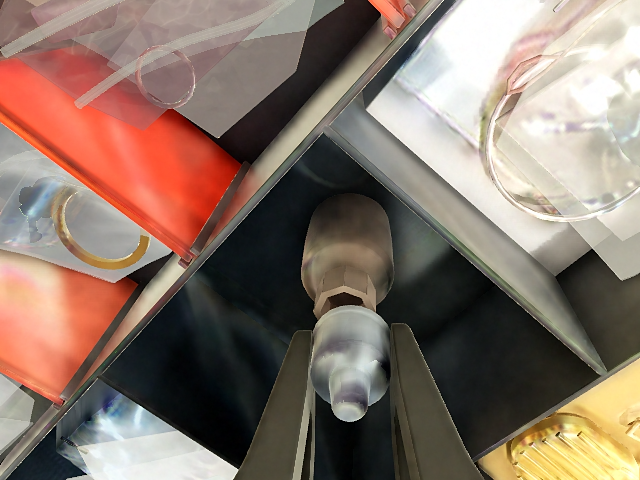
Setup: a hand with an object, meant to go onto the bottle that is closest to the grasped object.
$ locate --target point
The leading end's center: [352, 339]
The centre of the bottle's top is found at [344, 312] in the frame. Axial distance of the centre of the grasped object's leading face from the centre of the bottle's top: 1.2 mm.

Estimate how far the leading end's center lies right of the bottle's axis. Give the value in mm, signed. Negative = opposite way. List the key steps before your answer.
Leading end at [352, 339], bottle at [344, 312]
Gap along the axis ≈ 1.2 mm
Pushed straight on, it lands at [352, 336]
Its miss has a component of 9.9 px right
Scale that way ≈ 4.8 px/mm
Offset = 9.9 / 4.8 = 2.1 mm
=> 2.1
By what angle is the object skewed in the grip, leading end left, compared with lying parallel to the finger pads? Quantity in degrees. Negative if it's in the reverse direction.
-2
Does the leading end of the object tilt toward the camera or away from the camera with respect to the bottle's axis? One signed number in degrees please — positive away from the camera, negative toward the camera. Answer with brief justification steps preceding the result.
If it were straight, the object would be seen about 38° from end-on
It's seen about 34° from end-on
Its back end leans 38 - 34 = 4° toward the camera, so its leading end points away from the camera
=> 4
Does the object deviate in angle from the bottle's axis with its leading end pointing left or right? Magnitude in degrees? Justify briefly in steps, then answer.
Leading end at [352, 339]
20 mm back along its center line: [350, 403]
If it were straight, that would be at [348, 409]
The difference has a component of 1.1 px right
At about 5.68 px/mm, that's 1.1 / 5.68 = 0.2 mm
Its back end leans asin(0.2 / 20) = 1° that way, so its leading end points left
=> left, 1°
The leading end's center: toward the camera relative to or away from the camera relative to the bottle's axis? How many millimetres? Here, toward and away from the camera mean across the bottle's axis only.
away, 5.9 mm
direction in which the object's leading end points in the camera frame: [0.07, -0.40, 0.91]
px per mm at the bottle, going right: 4.9
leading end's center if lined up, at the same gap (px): [344, 315]
